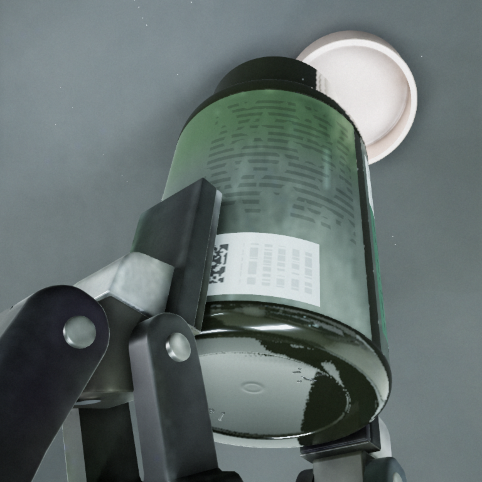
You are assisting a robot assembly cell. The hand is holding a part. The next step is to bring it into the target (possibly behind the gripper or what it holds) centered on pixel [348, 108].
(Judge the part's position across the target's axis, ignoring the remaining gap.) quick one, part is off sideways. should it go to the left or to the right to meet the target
to the right

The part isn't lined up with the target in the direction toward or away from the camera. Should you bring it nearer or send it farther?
Farther

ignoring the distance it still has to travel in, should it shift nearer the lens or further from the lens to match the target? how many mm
further from the lens, 7 mm

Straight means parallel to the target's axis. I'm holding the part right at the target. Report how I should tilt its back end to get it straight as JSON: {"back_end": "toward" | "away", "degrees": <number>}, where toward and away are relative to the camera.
{"back_end": "toward", "degrees": 14}

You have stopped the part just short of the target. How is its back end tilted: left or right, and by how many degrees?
Left, 2°

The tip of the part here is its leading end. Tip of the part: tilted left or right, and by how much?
Right by 2°
